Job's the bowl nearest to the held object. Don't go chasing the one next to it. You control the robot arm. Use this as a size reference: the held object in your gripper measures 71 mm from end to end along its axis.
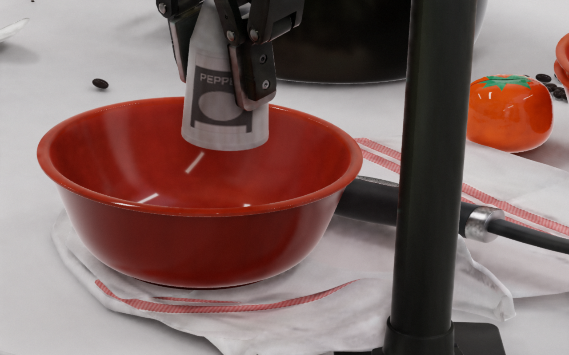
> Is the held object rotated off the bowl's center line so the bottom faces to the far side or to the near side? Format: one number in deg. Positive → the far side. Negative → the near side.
0
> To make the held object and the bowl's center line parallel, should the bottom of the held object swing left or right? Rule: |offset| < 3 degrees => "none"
none
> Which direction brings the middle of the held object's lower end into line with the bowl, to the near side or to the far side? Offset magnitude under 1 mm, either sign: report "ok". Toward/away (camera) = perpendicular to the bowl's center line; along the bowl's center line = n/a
Near side
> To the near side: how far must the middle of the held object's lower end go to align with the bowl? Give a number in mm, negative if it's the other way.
9.6
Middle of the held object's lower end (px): (224, 135)
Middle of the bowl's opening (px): (200, 148)
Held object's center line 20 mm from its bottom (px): (226, 98)
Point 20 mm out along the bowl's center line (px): (201, 111)
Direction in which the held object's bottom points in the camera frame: [-0.06, 0.92, 0.38]
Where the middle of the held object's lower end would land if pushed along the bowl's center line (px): (224, 142)
